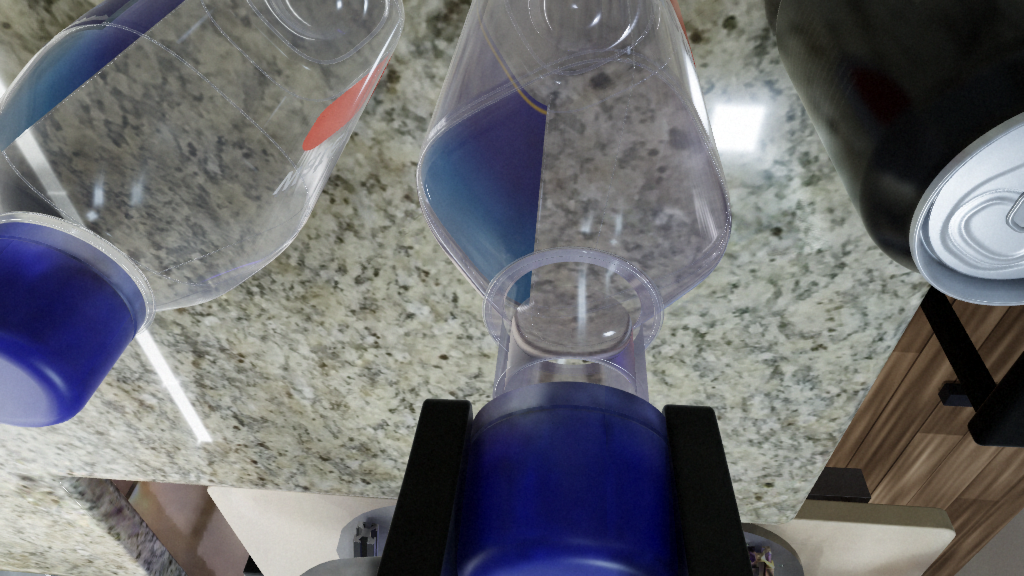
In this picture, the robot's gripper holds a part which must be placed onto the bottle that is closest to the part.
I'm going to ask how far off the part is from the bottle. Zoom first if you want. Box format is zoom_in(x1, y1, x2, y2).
zoom_in(420, 246, 750, 576)
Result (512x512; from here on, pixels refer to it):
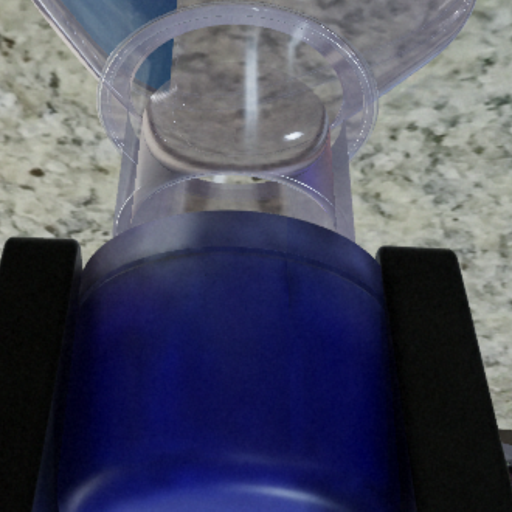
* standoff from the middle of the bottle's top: 7 mm
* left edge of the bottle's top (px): (111, 237)
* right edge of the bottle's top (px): (356, 247)
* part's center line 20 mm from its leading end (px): (230, 504)
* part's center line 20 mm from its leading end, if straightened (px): (229, 498)
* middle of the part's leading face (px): (233, 296)

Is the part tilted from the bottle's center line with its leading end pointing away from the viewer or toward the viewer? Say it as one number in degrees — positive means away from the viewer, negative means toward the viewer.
-4

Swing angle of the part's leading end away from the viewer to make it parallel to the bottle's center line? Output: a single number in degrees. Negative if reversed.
+4
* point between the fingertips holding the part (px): (234, 315)

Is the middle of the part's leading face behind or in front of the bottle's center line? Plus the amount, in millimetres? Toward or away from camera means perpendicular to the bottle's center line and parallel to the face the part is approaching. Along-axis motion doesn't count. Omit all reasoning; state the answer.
0 mm
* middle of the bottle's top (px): (232, 242)
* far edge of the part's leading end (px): (231, 368)
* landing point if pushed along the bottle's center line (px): (234, 240)
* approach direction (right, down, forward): [0.08, -0.69, 0.72]
